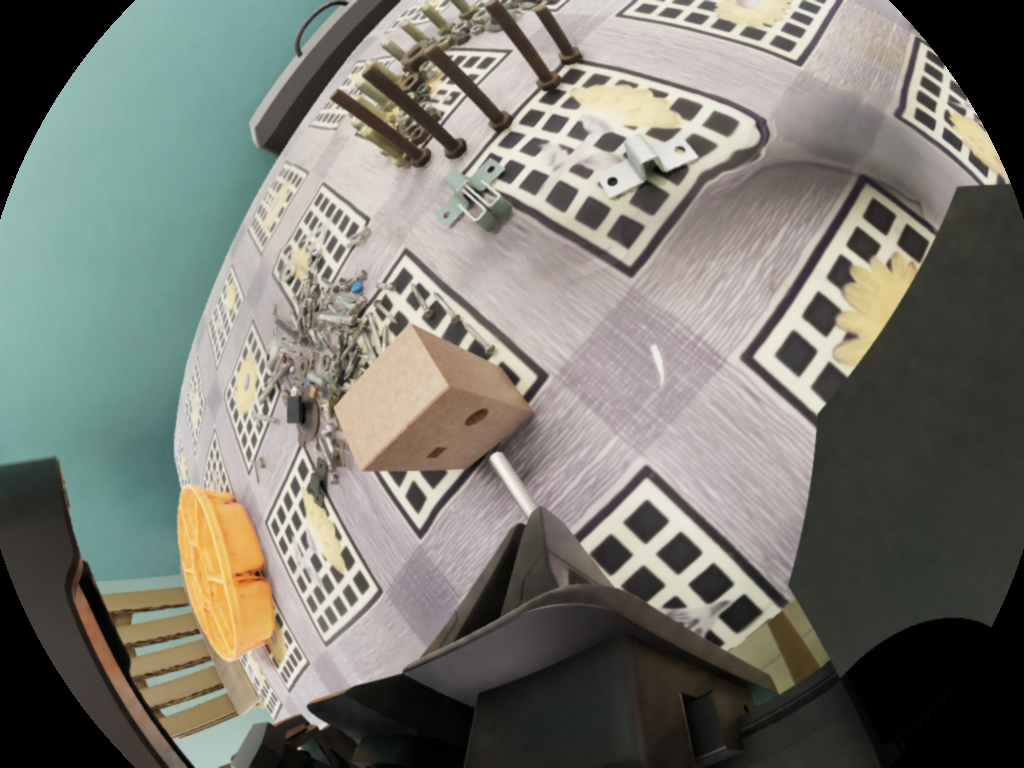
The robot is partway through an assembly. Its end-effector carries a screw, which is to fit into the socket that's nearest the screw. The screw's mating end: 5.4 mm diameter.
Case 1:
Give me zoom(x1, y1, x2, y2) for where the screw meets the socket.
zoom(380, 380, 530, 530)
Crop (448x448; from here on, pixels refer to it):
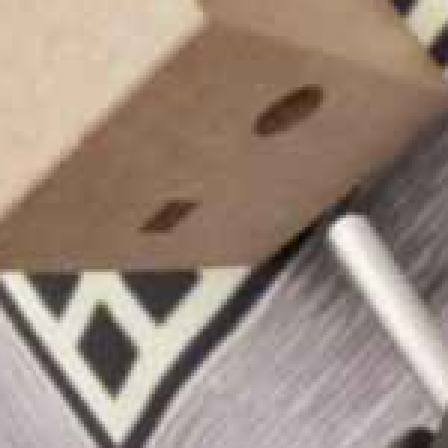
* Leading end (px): (342, 225)
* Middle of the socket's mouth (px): (289, 111)
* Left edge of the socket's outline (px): (254, 134)
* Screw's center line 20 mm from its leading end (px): (438, 369)
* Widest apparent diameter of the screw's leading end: 48 px
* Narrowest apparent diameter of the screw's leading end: 18 px
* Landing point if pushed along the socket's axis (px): (274, 121)
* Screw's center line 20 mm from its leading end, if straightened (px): (440, 371)
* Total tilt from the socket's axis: 6 degrees
